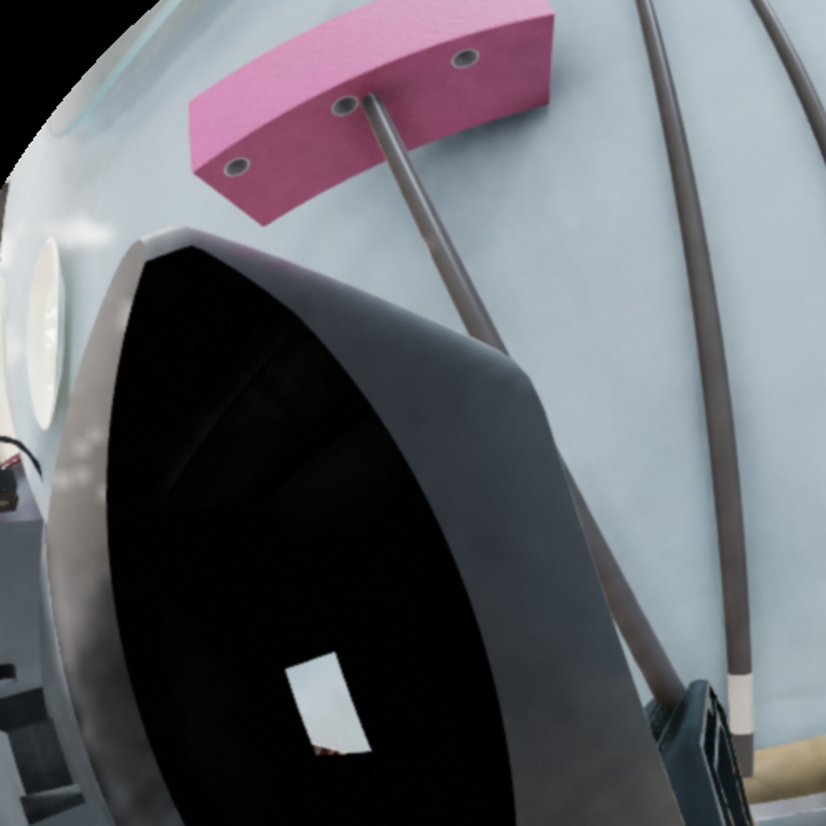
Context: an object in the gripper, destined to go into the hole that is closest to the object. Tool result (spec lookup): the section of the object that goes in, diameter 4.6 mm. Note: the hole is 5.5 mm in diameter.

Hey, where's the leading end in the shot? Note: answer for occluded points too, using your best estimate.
(368, 97)
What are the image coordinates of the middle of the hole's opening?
(345, 105)
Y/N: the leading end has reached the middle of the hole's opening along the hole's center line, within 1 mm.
yes
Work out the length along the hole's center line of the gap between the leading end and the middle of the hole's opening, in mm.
0.8 mm
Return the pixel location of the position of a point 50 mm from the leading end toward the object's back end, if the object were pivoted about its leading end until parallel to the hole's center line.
(423, 261)
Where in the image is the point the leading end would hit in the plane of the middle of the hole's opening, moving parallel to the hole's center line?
(368, 95)
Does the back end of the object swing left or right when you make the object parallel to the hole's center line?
left
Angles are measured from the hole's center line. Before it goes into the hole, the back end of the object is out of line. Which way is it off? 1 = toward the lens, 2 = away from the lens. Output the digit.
2
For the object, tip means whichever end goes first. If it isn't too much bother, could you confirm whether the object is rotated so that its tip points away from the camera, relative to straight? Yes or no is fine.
No
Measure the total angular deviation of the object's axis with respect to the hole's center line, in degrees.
6°
